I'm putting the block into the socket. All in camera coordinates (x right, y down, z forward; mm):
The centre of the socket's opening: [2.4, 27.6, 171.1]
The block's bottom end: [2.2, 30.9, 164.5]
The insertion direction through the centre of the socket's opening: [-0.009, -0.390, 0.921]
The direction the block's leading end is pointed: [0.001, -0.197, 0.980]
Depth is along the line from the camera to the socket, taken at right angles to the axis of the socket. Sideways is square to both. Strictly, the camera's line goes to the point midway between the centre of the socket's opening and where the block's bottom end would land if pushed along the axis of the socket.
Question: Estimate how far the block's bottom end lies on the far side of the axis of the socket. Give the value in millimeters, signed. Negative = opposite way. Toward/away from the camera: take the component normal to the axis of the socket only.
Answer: 0.5
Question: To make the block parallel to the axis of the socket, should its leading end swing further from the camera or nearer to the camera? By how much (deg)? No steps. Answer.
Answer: 12° nearer
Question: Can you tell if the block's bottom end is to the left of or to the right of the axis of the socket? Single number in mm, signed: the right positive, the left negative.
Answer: -0.3
